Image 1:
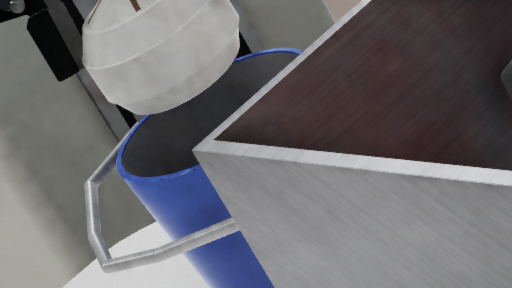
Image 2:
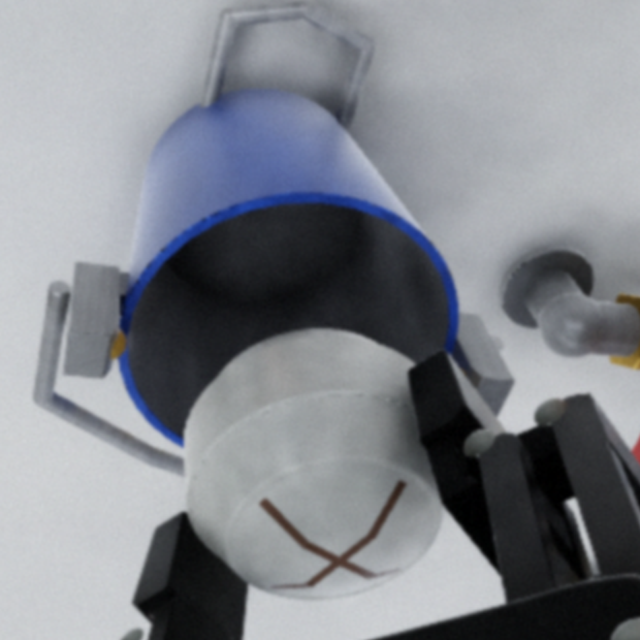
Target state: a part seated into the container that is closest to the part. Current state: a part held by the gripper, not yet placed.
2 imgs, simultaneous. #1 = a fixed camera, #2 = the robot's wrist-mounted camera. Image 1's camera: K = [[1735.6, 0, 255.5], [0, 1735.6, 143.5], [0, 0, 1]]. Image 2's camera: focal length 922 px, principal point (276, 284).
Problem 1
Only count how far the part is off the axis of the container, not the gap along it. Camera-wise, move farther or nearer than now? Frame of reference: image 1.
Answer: Farther
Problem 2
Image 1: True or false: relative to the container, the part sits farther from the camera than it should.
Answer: False
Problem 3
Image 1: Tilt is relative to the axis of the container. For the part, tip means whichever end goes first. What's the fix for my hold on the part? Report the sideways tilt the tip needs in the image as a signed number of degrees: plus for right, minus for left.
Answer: -2°
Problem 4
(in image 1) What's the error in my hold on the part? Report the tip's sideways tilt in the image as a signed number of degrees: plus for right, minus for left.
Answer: 2°
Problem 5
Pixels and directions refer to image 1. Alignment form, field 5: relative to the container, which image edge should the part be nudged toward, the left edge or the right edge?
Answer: Right edge
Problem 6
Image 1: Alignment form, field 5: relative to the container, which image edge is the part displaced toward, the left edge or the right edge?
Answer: Left edge
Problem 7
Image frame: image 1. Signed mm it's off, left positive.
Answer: 1.7 mm
